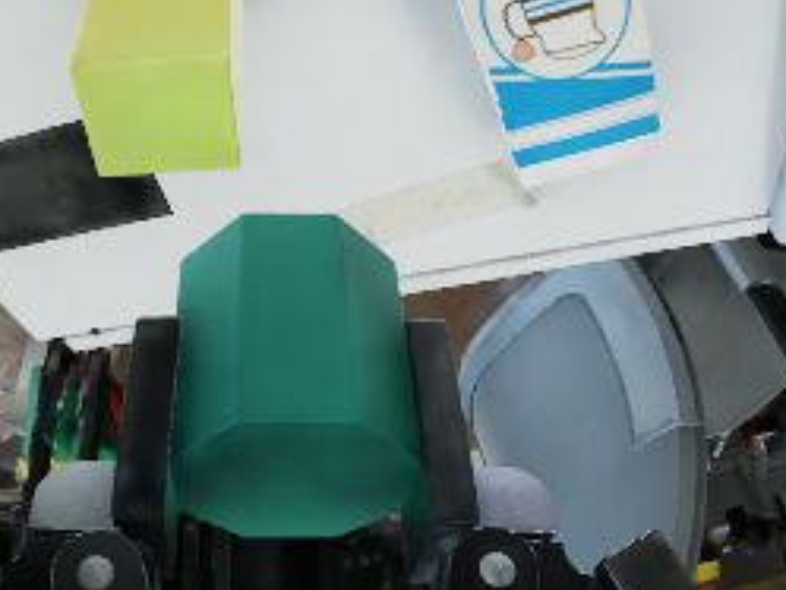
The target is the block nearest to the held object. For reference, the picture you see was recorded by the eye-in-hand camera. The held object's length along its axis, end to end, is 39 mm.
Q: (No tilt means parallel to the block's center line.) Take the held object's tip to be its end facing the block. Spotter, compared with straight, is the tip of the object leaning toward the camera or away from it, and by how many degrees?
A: Away from the camera, 5.4°
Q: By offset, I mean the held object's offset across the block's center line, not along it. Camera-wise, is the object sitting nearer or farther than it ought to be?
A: farther
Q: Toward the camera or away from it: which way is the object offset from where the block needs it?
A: Away
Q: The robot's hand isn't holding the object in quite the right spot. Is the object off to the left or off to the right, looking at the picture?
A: It's off to the right.
